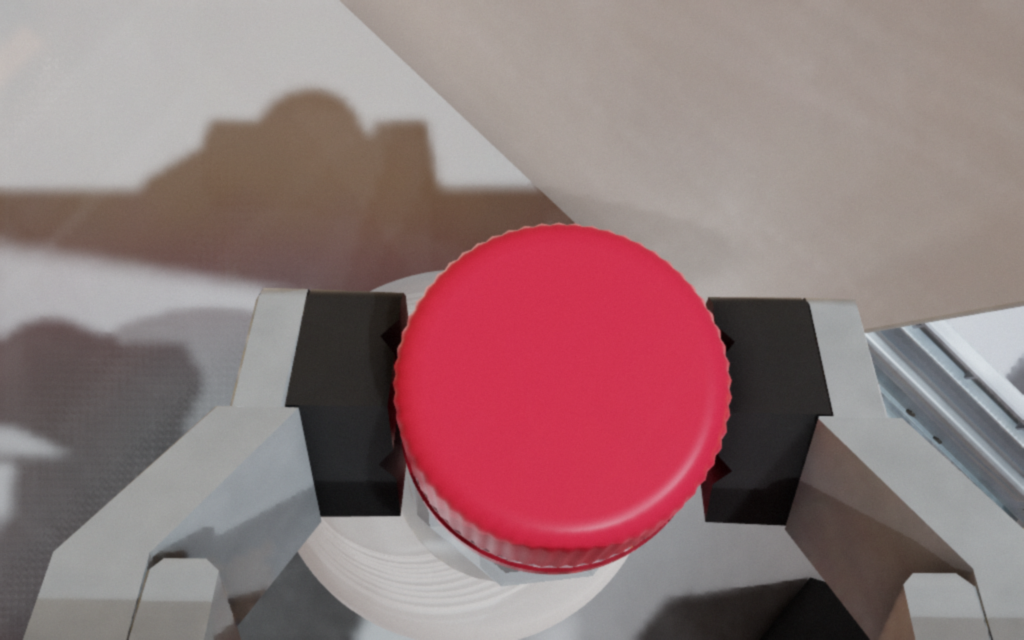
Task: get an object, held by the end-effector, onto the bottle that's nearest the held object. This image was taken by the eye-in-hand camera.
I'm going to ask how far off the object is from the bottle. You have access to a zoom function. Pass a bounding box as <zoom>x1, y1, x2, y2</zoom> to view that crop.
<zoom>300, 40, 900, 640</zoom>
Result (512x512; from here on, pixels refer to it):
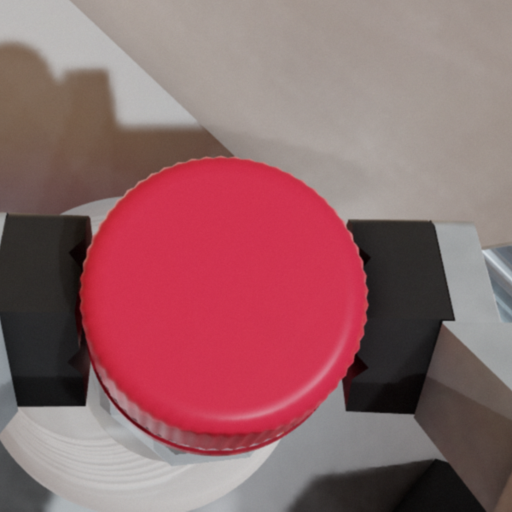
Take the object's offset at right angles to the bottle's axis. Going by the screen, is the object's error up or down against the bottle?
The error is up on the screen.
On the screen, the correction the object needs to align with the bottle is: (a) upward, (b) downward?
(b) downward
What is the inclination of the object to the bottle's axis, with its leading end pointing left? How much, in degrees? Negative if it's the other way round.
-8
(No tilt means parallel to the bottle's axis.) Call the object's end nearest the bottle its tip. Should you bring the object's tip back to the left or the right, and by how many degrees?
The left, 8°
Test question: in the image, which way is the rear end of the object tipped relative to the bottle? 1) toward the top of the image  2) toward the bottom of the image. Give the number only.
1
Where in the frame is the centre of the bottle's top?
[202, 365]
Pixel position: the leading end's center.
[214, 326]
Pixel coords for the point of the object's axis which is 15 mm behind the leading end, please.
[221, 300]
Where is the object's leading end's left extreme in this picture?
[87, 329]
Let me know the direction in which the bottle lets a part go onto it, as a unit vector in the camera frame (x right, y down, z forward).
[-0.15, 0.09, 0.98]
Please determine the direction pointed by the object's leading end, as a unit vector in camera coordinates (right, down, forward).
[-0.02, 0.27, 0.96]
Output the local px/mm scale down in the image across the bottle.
7.9
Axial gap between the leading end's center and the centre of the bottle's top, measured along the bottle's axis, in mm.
Unclear when looking along the axis: about 0 to 9 mm. A look from the side would help.
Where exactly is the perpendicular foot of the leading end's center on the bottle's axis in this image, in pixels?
[208, 366]
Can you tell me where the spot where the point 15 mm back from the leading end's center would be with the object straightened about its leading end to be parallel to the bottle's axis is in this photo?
[240, 326]
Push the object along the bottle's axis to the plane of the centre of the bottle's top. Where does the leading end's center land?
[208, 326]
